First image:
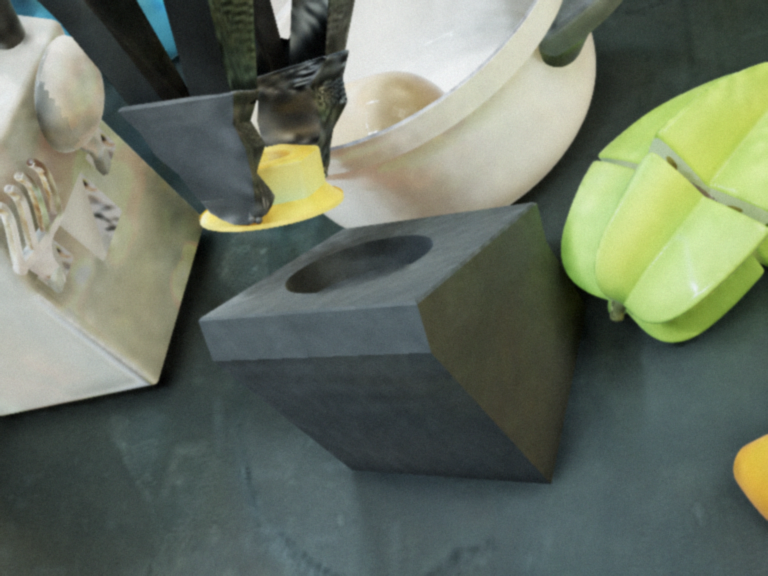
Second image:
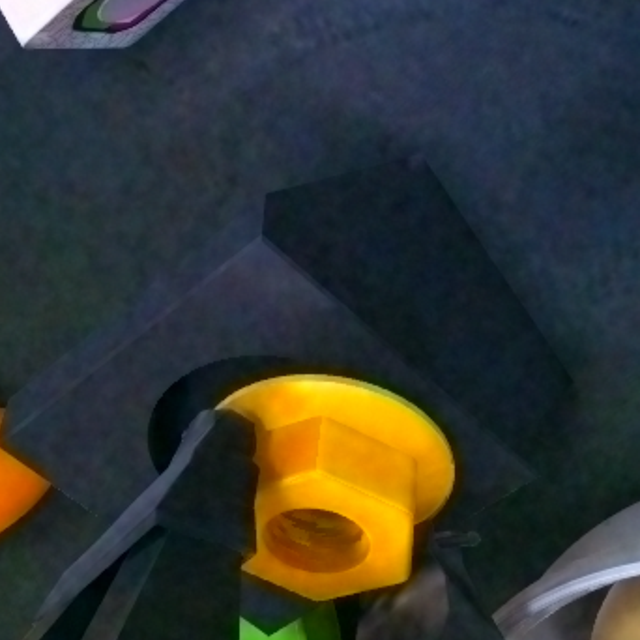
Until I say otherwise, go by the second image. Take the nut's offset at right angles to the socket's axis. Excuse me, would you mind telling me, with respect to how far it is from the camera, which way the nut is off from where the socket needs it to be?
Too near the camera
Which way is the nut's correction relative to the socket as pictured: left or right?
Left
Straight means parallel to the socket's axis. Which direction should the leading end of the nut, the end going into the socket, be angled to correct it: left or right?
left
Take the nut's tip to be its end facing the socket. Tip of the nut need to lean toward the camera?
No
